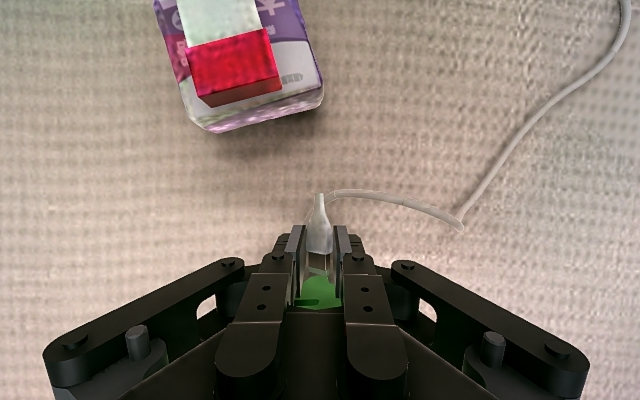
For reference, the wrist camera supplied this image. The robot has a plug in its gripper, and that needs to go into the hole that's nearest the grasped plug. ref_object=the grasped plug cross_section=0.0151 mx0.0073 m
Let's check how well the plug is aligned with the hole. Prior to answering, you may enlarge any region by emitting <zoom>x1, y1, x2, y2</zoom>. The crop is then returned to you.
<zoom>200, 120, 400, 320</zoom>
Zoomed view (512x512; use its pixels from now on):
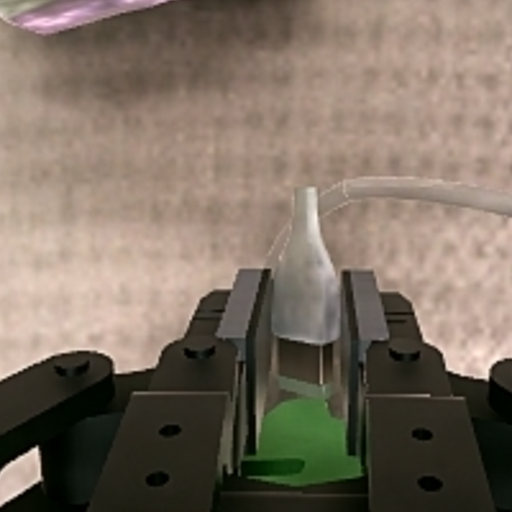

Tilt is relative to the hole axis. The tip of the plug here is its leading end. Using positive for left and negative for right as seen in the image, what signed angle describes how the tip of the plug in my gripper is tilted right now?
6°

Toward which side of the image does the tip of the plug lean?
Left

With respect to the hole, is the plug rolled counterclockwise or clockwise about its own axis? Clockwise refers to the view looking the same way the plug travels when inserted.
Clockwise

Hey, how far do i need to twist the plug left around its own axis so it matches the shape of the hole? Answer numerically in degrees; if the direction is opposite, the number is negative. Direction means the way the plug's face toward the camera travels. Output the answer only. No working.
-29

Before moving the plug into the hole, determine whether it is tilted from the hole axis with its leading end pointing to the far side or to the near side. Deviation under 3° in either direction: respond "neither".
neither

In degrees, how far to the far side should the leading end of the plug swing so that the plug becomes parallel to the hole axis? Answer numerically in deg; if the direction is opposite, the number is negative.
-1

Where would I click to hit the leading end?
(305,392)

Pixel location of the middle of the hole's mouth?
(267,467)

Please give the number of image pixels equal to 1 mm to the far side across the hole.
1.9

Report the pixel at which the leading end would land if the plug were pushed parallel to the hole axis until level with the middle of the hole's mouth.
(312,459)
